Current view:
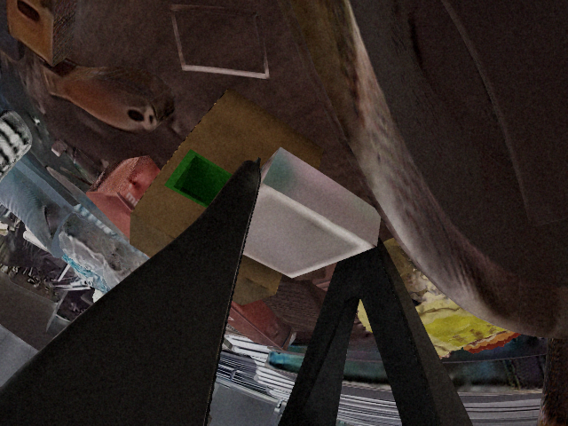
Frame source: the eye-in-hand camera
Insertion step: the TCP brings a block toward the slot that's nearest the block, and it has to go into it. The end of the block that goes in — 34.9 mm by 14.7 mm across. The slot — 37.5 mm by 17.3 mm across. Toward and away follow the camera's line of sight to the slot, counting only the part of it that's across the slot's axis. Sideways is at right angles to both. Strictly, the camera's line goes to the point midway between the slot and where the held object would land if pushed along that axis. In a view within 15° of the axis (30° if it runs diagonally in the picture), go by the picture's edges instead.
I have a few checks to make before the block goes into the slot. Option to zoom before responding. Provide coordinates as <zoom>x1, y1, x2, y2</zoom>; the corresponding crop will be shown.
<zoom>120, 90, 420, 390</zoom>
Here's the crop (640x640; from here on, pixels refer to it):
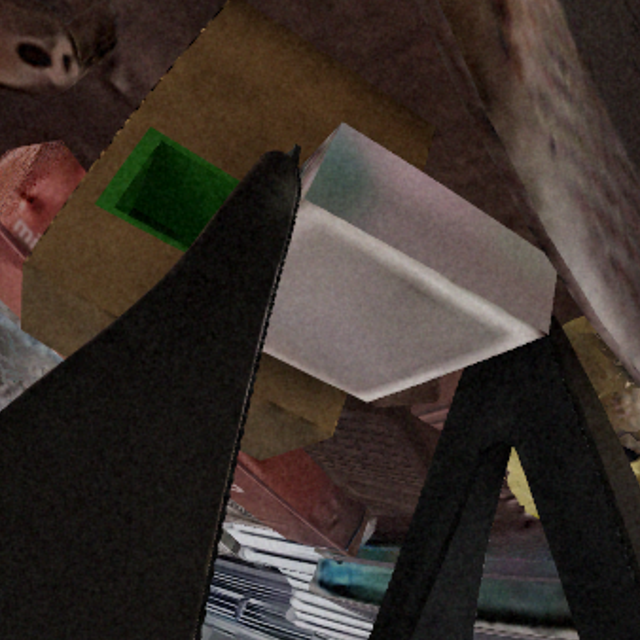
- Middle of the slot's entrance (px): [226, 225]
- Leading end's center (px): [295, 331]
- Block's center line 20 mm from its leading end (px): [351, 294]
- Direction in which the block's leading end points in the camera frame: [-0.49, 0.36, 0.79]
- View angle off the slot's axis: 33 degrees

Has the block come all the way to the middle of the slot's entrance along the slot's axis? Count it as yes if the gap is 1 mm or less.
Yes
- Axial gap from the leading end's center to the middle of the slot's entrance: 0 mm
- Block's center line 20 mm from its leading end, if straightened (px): [349, 290]
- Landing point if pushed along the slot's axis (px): [295, 331]

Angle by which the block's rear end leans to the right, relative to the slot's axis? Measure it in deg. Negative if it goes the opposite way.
2

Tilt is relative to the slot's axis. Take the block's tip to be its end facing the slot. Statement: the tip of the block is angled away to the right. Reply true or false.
false

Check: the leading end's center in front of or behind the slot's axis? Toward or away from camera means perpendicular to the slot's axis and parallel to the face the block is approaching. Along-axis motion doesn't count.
In front

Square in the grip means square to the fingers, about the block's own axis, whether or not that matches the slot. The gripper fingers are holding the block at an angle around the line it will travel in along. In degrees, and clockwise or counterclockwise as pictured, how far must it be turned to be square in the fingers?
4 degrees, counterclockwise

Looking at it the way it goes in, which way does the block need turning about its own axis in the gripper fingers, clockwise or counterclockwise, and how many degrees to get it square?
4° counterclockwise

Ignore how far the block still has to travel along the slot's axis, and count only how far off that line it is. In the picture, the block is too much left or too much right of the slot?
Too much right

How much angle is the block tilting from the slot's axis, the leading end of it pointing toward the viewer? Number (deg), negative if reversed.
-1

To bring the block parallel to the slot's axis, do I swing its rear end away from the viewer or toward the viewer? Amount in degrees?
1 degree away

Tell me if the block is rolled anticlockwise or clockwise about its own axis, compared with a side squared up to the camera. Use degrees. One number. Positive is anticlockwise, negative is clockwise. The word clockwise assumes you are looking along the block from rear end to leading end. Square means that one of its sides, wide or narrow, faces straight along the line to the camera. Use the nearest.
30
